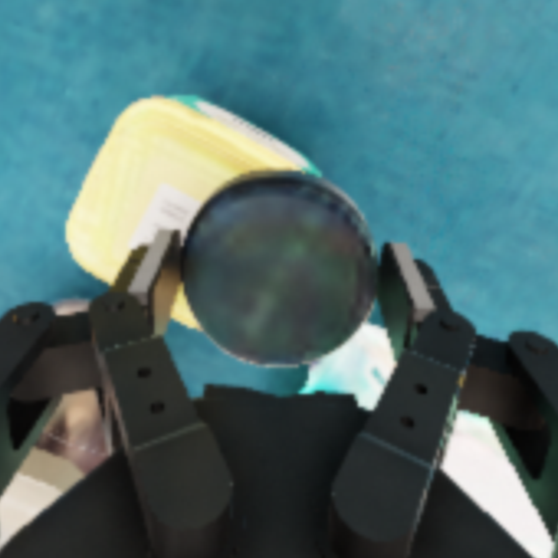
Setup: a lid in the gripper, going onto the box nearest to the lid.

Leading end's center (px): (278, 260)
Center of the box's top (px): (200, 239)
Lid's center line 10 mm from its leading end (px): (277, 274)
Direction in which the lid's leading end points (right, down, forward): [0.02, -0.24, 0.97]
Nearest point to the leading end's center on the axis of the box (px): (199, 242)
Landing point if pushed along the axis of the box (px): (278, 257)

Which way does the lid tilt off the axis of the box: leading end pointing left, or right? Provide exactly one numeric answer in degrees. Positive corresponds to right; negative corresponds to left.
-0.4

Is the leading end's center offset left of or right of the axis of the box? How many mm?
28 mm right

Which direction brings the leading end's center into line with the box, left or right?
Left

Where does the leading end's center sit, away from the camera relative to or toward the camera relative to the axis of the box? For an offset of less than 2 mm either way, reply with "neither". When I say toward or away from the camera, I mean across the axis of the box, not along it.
neither
